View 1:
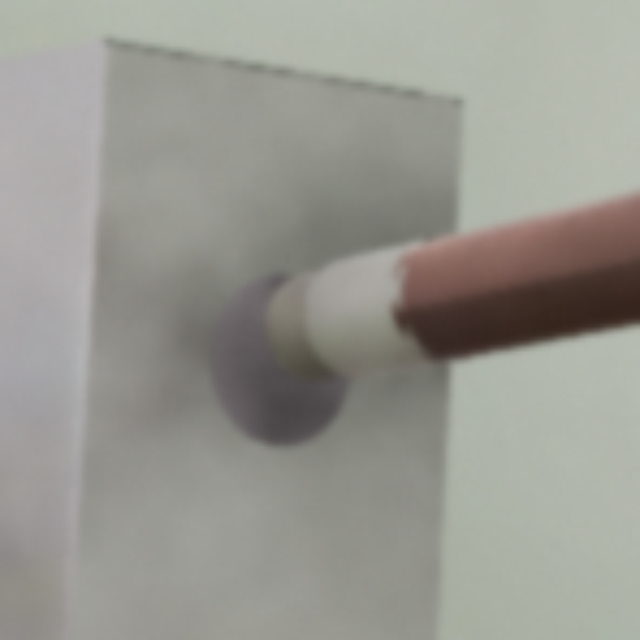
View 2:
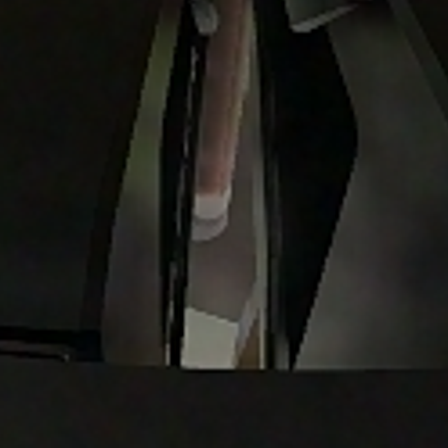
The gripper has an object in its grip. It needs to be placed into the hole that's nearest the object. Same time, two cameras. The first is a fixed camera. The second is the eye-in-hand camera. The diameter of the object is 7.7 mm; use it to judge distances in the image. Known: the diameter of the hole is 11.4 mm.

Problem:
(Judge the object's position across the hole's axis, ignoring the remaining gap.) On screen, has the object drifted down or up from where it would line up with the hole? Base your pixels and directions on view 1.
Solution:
Up
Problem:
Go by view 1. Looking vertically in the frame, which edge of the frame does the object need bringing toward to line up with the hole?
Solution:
The bottom edge
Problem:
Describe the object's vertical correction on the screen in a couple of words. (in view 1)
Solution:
Move it down
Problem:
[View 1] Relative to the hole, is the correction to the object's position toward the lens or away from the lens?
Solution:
Away from the lens
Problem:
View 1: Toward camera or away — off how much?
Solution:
1.9 mm toward the camera.
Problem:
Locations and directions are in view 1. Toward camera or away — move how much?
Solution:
1.9 mm away from the camera.
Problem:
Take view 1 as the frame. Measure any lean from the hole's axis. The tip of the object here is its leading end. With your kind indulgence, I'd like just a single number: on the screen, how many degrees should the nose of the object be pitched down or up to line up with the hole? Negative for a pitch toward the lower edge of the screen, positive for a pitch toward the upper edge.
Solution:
+5°
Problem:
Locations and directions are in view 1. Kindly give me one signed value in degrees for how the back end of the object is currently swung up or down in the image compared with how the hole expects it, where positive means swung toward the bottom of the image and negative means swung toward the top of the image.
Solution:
-5°
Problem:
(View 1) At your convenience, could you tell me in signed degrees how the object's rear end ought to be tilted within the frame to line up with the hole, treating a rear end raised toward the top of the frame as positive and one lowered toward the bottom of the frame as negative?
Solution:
-5°
